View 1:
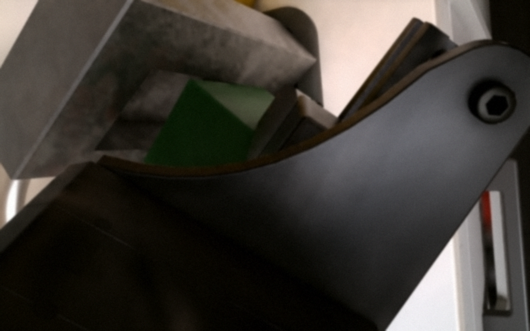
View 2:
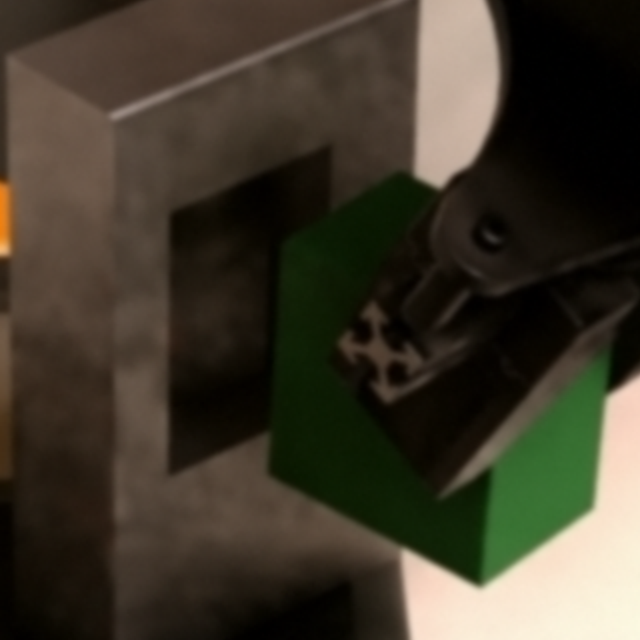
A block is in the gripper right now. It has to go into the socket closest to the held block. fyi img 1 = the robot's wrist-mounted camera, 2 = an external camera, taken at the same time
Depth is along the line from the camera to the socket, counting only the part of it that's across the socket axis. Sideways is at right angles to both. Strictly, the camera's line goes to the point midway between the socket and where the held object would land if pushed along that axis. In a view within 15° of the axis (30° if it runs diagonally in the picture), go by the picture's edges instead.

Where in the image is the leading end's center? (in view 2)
[332, 322]
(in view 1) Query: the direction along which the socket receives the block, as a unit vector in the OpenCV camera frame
[-0.61, -0.74, 0.29]
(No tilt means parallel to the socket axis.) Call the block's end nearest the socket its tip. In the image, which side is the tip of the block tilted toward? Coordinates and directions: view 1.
Left
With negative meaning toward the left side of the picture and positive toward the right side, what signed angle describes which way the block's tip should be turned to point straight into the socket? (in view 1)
+9.3°
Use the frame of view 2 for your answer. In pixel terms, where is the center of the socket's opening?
[249, 311]
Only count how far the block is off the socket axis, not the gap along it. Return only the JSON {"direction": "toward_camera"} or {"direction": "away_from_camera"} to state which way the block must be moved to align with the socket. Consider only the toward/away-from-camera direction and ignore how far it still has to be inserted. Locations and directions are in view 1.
{"direction": "away_from_camera"}
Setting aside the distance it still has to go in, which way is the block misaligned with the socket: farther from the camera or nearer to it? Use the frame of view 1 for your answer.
Nearer
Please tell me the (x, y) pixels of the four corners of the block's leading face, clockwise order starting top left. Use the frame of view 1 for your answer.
[188, 78], [261, 86], [221, 151], [141, 161]
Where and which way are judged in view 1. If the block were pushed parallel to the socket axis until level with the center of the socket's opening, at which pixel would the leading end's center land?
[188, 97]
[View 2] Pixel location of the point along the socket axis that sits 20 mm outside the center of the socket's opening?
[346, 370]
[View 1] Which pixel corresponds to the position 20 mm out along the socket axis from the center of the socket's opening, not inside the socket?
[214, 164]
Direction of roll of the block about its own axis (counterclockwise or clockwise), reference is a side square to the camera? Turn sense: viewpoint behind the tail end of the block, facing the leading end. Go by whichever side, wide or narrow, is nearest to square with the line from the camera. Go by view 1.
counterclockwise
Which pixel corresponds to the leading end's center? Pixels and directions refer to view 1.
[207, 120]
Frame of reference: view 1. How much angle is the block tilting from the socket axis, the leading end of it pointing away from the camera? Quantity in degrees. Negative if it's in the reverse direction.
1.1
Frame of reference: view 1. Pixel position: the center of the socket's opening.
[174, 114]
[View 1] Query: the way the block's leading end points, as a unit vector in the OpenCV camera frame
[-0.73, -0.62, 0.30]
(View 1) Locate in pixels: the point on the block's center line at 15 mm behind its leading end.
[245, 152]
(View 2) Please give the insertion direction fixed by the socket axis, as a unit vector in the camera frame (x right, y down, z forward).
[-0.65, -0.41, 0.64]
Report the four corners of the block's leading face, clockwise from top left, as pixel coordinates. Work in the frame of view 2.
[280, 241], [399, 167], [382, 399], [265, 475]
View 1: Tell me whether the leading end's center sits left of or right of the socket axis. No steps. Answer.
right
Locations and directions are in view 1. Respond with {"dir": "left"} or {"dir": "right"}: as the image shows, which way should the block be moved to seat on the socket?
{"dir": "left"}
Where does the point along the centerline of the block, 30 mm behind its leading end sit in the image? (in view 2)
[504, 410]
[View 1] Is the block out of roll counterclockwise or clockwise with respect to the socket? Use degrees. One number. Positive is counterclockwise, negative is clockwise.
0.3
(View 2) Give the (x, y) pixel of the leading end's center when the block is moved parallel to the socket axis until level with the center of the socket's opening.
[287, 295]
